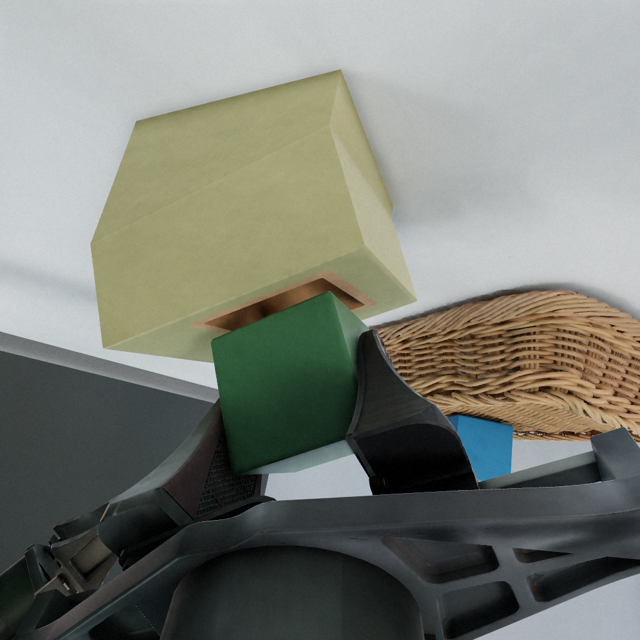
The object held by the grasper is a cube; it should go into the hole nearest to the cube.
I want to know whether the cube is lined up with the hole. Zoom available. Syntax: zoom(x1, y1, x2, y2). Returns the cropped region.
zoom(150, 230, 420, 500)
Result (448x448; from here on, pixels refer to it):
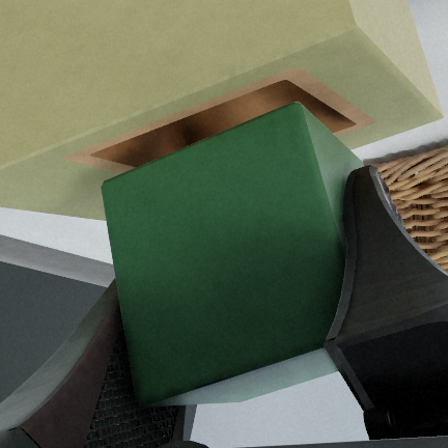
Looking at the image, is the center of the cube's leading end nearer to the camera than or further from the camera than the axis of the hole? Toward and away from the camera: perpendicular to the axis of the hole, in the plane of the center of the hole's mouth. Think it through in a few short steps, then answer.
Leading end at (241, 169), hole at (233, 138)
Gap along the axis ≈ 8.8 mm
Pushed straight in, it lands at (233, 135)
Its miss has a component of 2.7 px nearer to the camera
Scale that way ≈ 1.19 px/mm
Offset = 2.7 / 1.19 = 2.3 mm
Answer: nearer
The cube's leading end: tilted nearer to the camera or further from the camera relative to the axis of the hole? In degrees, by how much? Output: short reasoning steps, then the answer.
If it were straight, the cube would be seen about 75° from end-on
It's seen about 68° from end-on
Its back end leans 75 - 68 = 7° nearer to the camera, so its leading end points further from the camera
Answer: 7° further
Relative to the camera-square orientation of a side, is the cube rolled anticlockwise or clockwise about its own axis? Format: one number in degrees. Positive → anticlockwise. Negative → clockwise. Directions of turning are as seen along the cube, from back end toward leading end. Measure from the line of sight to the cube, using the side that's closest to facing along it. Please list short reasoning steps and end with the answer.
Across its leading end, its midline runs from (153, 204) to (334, 131)
Square to the camera, that would run from (141, 195) to (339, 143)
So it's rolled about 19° anticlockwise
Answer: 19
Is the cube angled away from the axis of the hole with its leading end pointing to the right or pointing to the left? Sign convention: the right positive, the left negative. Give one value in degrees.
-1
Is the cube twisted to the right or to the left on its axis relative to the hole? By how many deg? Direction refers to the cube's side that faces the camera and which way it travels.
3° right
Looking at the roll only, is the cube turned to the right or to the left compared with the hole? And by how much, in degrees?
3° right
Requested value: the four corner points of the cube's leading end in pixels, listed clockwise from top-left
(97, 181), (298, 96), (362, 159), (198, 223)
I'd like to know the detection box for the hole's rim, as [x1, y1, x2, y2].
[87, 78, 357, 182]
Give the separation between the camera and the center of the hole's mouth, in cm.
19.3 cm
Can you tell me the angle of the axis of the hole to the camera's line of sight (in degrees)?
73
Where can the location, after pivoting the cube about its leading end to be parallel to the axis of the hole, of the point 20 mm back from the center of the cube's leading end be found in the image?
(260, 249)
